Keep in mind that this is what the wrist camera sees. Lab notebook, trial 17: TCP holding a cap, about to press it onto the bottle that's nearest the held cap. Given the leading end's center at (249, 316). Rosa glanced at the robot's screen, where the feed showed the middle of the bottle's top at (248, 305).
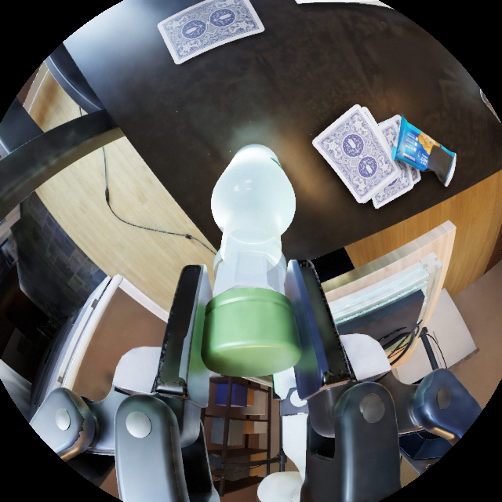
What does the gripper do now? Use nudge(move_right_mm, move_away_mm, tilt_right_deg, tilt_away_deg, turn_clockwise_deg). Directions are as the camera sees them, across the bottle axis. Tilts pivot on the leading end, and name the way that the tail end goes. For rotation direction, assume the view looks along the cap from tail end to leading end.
nudge(-0.4, -3.3, -5, 2, 0)
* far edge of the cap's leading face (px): (248, 336)
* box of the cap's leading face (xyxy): [204, 286, 293, 336]
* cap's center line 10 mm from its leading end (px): (250, 345)
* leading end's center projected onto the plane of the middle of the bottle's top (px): (249, 311)
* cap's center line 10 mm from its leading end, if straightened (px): (247, 345)
